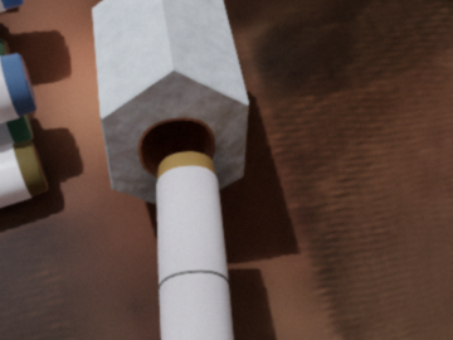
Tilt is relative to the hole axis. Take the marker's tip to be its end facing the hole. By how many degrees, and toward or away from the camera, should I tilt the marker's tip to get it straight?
5 degrees, away from the camera.
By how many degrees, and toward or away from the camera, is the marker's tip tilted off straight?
5 degrees, toward the camera.
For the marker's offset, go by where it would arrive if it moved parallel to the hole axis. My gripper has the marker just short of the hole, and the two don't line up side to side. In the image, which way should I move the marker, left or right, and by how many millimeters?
Left, 2 mm
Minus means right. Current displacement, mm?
-2 mm
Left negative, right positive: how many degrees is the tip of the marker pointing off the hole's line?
4°
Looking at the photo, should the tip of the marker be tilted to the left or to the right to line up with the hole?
To the left.
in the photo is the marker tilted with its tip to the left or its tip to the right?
right
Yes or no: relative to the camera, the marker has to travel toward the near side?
Yes
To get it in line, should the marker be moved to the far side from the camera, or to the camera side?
To the camera side, 5 mm.
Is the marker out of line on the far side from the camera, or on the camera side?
On the far side from the camera, 5 mm.
